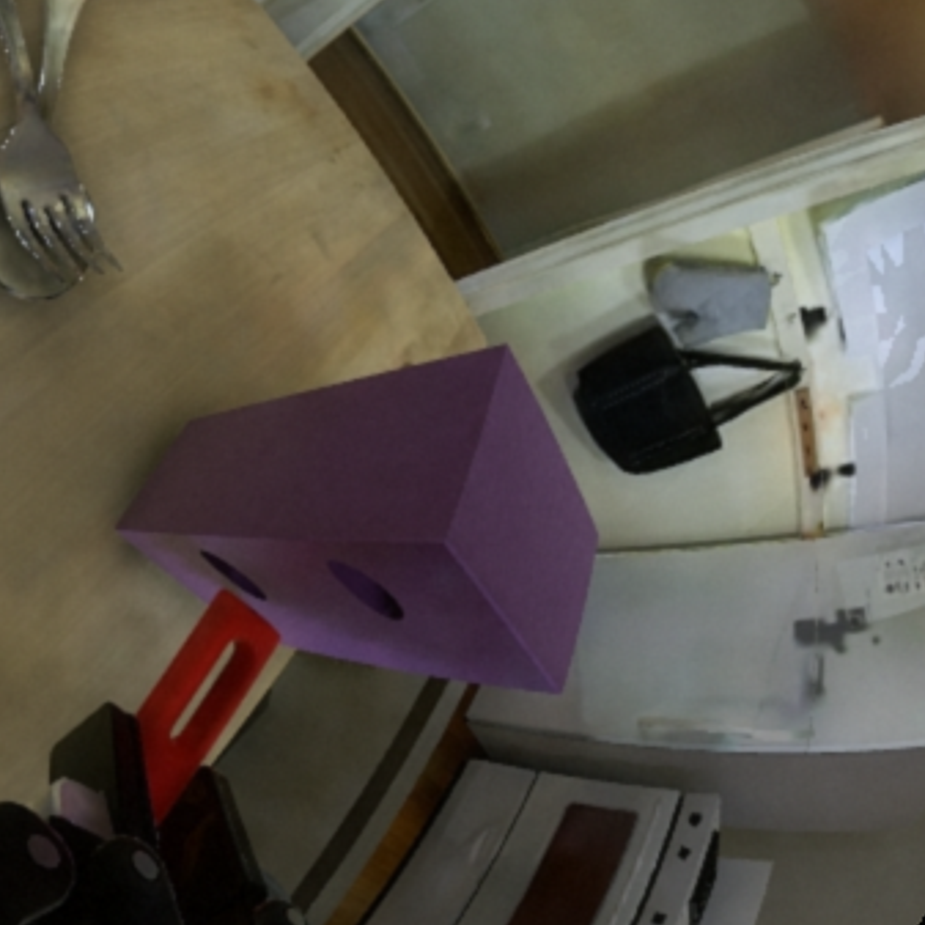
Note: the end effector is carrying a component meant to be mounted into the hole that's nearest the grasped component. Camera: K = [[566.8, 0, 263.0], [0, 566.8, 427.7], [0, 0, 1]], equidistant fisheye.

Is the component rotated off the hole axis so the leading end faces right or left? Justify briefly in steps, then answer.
Leading end at (255, 611)
30 mm back along its center line: (184, 717)
If it were straight, that would be at (193, 722)
The difference has a component of 10.0 px left
At about 4.52 px/mm, that's 10.0 / 4.52 = 2.2 mm
Its back end leans asin(2.2 / 30) = 4° that way, so its leading end points right
Answer: right
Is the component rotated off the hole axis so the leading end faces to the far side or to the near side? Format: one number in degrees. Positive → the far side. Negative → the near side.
0
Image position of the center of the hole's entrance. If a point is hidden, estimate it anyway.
(235, 576)
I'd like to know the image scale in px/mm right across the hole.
4.0
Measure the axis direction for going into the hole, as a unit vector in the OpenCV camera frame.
[0.45, -0.74, 0.50]
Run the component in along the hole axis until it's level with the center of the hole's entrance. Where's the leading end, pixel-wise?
(268, 587)
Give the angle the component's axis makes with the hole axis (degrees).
4
